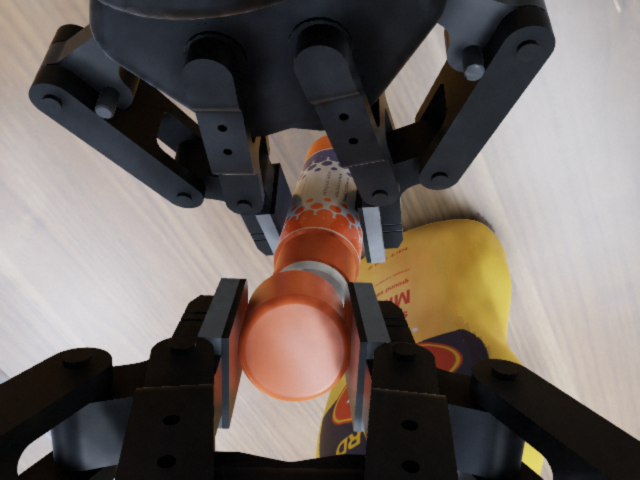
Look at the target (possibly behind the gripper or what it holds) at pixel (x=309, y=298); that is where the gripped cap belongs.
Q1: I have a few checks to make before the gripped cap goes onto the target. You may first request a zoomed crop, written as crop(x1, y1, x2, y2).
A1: crop(210, 200, 430, 420)
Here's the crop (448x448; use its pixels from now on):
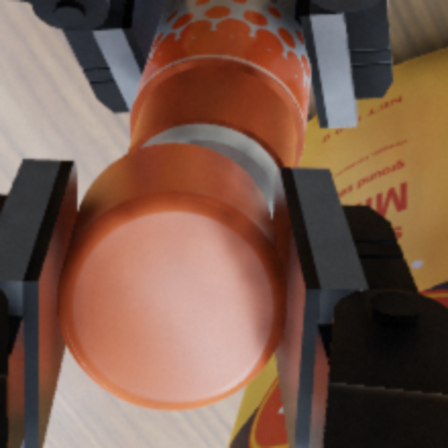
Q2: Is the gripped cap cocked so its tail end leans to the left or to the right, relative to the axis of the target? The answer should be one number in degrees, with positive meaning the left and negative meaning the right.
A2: -4
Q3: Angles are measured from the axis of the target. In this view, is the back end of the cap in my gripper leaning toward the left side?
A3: No
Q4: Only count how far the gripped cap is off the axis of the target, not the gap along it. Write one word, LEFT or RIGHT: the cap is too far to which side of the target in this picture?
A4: LEFT
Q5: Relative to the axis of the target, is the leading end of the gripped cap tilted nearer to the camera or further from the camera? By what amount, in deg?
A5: 22 degrees further
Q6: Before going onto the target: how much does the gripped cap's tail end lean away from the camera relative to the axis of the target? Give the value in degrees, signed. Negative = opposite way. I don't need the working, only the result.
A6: -22
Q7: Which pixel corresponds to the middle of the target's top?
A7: (202, 199)
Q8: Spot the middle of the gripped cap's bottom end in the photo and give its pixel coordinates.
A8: (174, 239)
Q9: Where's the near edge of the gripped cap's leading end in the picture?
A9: (193, 143)
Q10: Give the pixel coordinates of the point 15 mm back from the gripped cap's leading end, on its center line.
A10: (173, 278)
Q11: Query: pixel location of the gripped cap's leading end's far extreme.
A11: (156, 332)
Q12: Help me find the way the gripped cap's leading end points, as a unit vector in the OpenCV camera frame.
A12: [-0.03, -0.19, 0.98]
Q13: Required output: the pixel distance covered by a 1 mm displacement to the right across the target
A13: 7.0
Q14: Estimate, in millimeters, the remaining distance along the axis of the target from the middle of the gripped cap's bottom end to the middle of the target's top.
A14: 9 mm
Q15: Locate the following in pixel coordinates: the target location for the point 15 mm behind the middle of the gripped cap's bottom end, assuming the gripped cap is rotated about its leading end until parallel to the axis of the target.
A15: (156, 314)
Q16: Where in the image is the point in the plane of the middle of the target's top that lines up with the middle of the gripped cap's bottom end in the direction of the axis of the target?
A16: (184, 197)
